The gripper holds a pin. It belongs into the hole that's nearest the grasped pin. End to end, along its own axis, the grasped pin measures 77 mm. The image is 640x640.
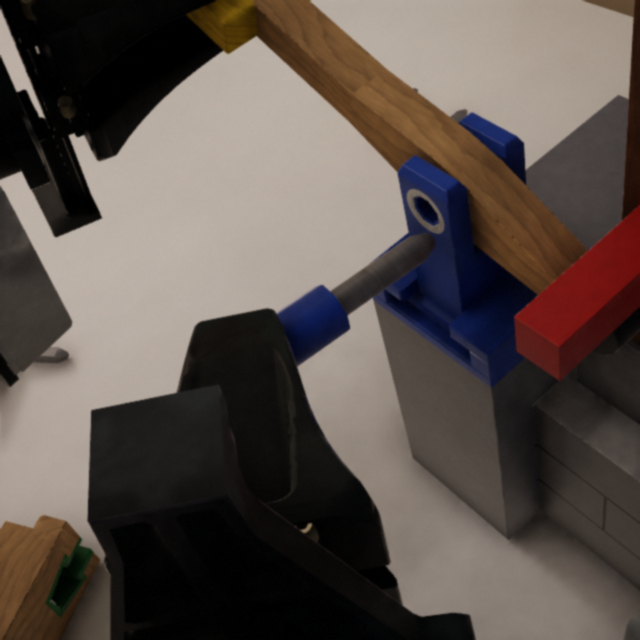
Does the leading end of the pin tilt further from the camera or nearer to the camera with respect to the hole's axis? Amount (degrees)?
0 deg

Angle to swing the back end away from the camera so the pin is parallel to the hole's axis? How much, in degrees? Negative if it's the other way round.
0

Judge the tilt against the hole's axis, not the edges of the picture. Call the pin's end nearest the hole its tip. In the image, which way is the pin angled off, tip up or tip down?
Tip down

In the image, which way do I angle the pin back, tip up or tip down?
Tip up

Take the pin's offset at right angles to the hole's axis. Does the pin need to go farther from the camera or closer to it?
Farther from the camera, by 2.7 mm.

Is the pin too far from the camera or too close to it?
Too close to the camera, by 2.7 mm.
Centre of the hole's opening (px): (425, 211)
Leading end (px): (431, 239)
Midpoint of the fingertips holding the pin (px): (249, 349)
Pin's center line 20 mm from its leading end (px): (374, 278)
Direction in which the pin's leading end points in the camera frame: [0.79, -0.55, 0.27]
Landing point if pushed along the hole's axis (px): (444, 228)
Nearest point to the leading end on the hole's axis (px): (412, 222)
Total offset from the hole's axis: 7.5 mm
